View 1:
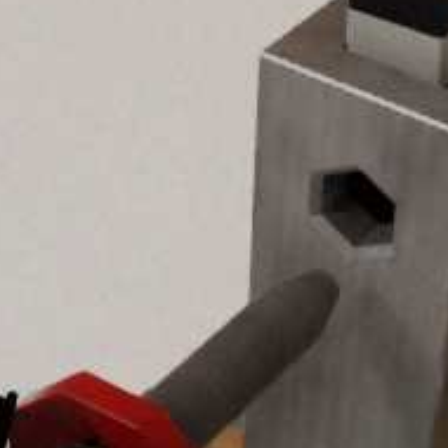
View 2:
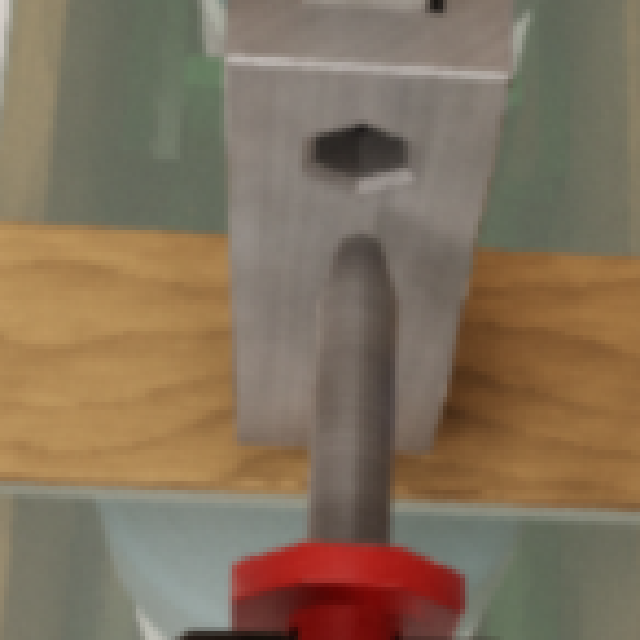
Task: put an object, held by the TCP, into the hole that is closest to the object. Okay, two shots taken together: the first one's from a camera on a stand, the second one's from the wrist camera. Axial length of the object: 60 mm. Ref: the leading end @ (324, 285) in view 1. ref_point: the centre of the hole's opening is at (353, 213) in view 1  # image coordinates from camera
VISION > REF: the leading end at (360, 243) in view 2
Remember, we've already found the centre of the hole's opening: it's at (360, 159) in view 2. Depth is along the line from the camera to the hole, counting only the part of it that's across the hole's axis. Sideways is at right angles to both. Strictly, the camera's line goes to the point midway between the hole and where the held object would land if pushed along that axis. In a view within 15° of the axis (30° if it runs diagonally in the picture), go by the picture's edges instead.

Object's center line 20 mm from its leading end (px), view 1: (180, 416)
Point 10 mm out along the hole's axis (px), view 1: (287, 273)
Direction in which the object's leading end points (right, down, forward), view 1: [0.42, -0.49, 0.76]
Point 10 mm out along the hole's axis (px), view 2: (356, 279)
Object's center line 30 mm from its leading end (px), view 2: (345, 623)
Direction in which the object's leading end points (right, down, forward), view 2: [0.02, -0.92, 0.38]
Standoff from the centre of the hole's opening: 4.5 mm
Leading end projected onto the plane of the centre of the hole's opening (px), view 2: (361, 191)
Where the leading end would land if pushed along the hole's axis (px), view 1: (352, 258)
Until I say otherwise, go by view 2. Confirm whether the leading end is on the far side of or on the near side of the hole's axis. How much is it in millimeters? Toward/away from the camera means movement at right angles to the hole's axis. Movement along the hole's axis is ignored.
Far side, 4.7 mm
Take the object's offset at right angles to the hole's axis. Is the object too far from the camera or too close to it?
Too far from the camera, by 4.7 mm.
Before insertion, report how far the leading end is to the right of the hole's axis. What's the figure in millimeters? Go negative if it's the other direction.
0.2
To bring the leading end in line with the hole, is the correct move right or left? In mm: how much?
Left, 0.2 mm
